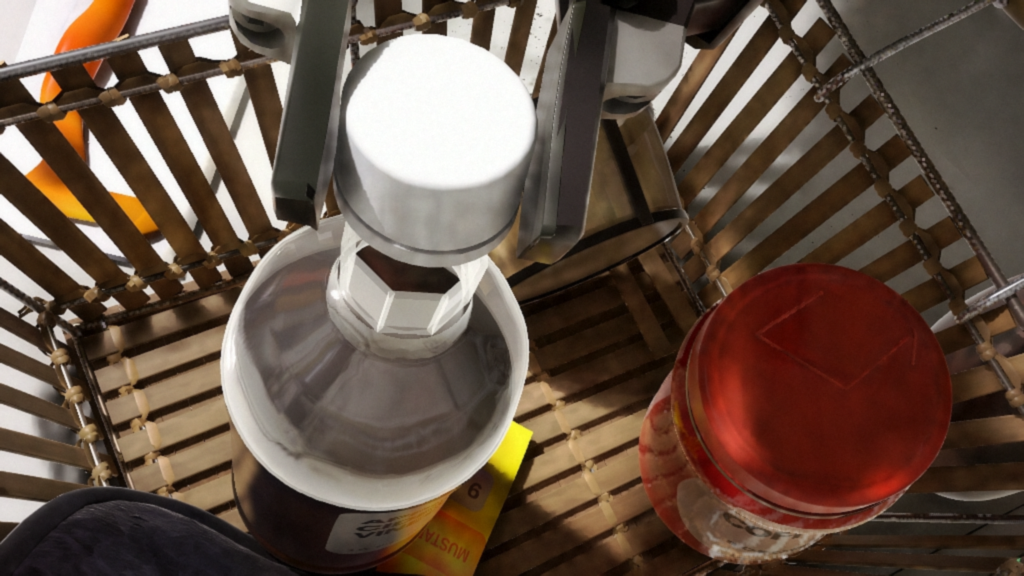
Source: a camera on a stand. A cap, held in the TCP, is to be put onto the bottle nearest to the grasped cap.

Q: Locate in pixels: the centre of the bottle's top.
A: [419, 235]

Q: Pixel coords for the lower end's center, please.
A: [426, 187]

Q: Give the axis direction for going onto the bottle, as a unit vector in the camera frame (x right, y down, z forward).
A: [-0.23, 0.39, 0.89]

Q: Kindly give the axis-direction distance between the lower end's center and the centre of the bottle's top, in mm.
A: 13.1 mm

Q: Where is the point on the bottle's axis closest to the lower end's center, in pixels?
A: [431, 200]

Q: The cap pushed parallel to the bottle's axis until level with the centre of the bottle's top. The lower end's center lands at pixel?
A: [414, 222]

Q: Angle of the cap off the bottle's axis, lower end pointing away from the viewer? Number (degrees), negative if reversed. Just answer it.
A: -8

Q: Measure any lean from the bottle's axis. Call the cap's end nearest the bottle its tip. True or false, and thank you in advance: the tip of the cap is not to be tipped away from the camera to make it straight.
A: False

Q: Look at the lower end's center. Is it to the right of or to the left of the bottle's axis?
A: left

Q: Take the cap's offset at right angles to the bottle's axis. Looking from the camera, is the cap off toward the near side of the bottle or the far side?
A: Far side

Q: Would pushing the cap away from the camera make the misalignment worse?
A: Yes
